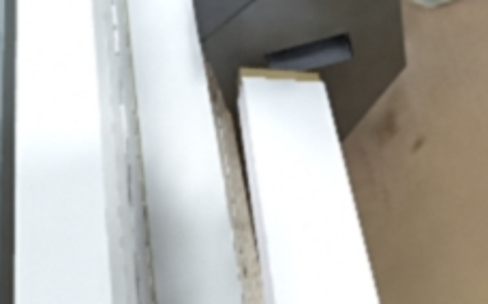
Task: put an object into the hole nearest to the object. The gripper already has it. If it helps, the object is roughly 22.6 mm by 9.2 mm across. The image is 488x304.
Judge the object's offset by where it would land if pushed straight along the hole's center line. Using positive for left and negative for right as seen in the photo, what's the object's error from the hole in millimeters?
+9.9 mm
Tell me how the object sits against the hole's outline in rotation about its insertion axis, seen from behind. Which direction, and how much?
Clockwise, 23 degrees
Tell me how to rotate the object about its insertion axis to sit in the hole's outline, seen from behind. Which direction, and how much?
Counterclockwise, 23 degrees
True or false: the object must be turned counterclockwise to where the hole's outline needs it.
True
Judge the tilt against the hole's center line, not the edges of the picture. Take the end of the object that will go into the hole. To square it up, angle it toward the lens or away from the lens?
Toward the lens
